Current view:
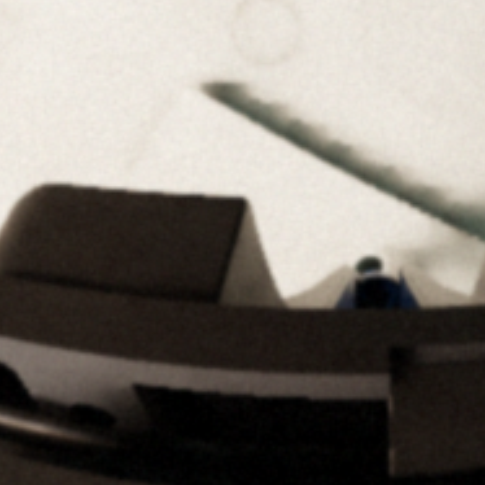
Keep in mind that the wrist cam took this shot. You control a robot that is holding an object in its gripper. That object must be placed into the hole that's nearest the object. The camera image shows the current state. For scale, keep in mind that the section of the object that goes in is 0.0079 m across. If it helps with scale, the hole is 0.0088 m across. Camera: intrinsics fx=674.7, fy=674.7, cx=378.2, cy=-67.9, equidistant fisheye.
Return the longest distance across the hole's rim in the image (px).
31
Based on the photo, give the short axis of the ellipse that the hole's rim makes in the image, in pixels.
29
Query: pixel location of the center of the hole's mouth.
[370, 271]
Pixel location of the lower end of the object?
[373, 282]
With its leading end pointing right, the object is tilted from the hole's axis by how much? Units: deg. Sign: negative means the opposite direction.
0.3
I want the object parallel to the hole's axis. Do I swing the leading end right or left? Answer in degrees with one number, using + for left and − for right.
0.3
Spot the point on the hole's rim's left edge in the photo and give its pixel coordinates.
[354, 271]
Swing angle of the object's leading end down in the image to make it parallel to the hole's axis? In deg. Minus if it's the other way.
-0.8
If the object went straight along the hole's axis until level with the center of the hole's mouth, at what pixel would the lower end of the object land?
[372, 276]
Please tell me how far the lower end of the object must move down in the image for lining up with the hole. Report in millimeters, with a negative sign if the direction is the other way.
-1.5
